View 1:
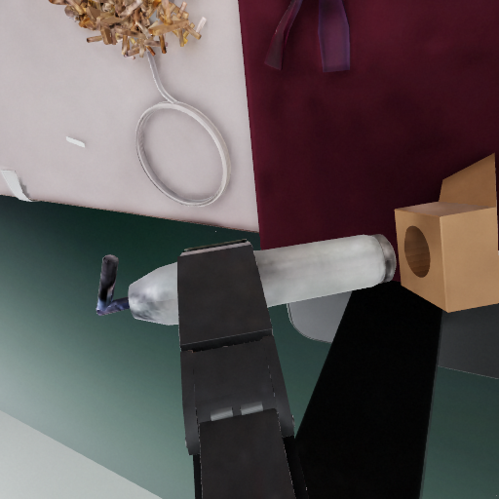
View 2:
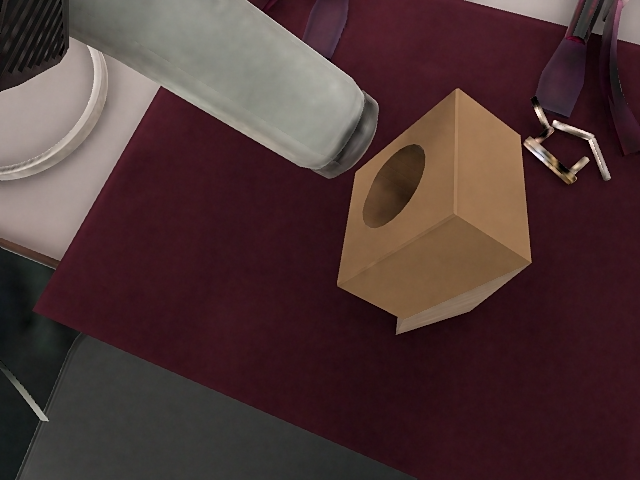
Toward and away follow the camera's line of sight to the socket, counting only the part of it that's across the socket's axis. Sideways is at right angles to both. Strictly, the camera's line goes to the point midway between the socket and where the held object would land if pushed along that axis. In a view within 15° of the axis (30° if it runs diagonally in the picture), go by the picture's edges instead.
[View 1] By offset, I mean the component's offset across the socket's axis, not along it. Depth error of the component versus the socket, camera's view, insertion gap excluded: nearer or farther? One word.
nearer
